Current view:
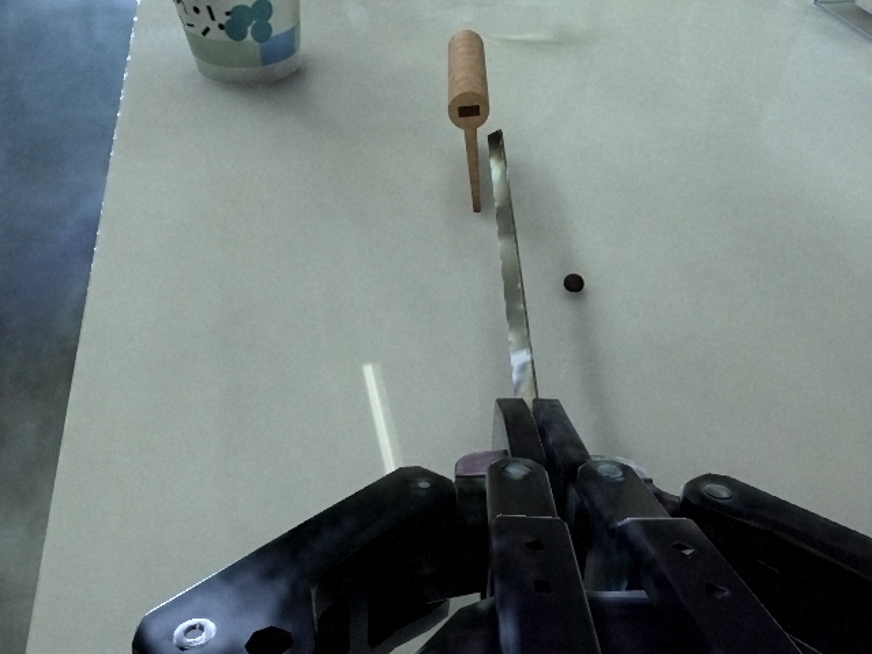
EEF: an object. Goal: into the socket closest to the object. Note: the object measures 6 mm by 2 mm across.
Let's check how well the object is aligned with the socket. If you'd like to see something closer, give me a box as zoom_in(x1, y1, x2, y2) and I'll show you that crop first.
zoom_in(420, 70, 560, 210)
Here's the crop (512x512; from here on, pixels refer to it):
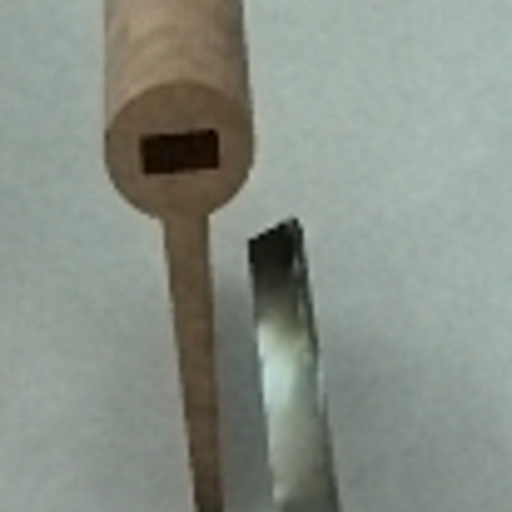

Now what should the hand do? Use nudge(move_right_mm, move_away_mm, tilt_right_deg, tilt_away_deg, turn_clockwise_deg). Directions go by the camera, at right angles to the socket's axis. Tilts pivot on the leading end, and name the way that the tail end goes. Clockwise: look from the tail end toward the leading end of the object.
nudge(-9.7, -7.0, -1, 0, 26)
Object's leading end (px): [274, 235]
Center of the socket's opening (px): [179, 152]
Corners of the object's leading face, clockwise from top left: [246, 241], [294, 215], [303, 229], [255, 255]
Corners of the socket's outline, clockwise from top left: [138, 136], [217, 128], [220, 168], [142, 176]
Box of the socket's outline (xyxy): [138, 128, 220, 176]
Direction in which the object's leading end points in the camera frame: [0.00, -0.72, 0.69]
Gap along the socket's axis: 7 mm
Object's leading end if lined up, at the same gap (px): [181, 186]
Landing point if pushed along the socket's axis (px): [271, 201]
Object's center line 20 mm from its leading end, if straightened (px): [284, 334]
